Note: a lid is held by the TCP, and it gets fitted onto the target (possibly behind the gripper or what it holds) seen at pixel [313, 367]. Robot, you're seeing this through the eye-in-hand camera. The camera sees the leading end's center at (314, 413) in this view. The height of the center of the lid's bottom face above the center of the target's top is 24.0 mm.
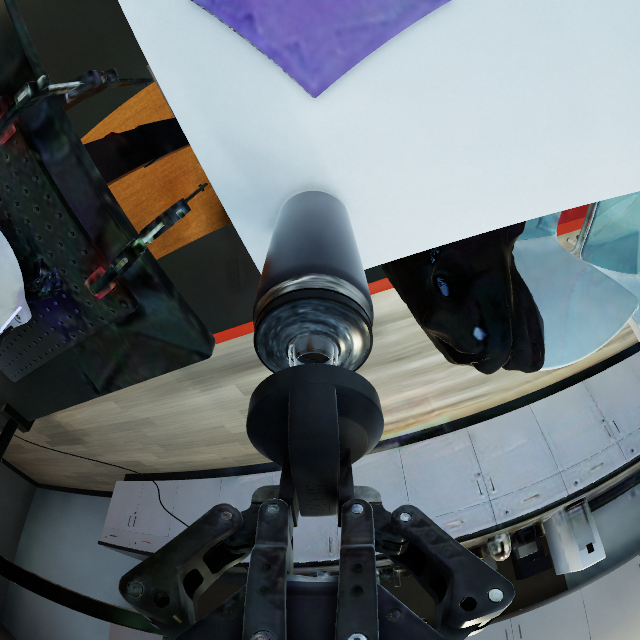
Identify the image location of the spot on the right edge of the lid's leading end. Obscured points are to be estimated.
(379, 410)
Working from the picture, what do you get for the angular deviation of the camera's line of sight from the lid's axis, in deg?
49
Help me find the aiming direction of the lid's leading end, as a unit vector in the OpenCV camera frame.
[-0.03, -0.53, 0.85]
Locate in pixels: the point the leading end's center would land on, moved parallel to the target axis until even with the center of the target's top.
(314, 381)
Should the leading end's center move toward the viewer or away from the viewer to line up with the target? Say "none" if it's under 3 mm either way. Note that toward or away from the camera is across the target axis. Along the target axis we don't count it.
Toward
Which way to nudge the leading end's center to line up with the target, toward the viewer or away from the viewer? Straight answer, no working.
Toward
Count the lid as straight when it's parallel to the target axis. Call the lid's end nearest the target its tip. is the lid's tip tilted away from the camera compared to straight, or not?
yes
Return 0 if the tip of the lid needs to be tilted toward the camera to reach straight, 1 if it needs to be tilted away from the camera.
0
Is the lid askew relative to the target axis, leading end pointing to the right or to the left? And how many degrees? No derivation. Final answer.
1° left
